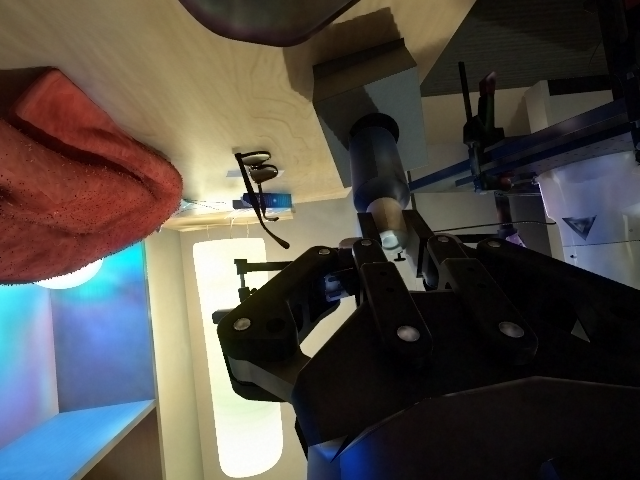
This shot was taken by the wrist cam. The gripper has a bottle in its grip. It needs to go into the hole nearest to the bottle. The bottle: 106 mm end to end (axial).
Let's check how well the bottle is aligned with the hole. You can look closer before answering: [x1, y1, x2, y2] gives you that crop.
[230, 30, 480, 280]
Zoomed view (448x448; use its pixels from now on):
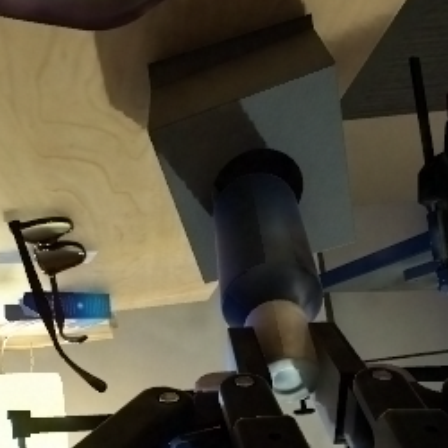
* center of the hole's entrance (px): x=257, y=192
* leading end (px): x=254, y=209
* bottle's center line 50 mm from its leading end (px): x=268, y=275
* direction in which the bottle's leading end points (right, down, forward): [0.01, -0.71, 0.70]
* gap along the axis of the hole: 3.0 mm
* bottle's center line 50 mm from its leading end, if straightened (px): x=267, y=277
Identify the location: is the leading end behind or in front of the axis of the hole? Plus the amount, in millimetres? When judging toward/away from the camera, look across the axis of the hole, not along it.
behind, 5.9 mm
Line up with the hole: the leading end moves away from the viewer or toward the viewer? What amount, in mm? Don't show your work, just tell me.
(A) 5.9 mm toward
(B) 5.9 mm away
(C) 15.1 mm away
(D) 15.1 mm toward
A
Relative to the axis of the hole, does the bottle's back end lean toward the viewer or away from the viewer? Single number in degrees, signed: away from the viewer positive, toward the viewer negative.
-1
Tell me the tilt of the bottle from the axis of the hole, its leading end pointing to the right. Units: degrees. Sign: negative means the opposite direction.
-1
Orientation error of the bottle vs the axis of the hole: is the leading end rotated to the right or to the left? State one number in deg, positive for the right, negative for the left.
-1
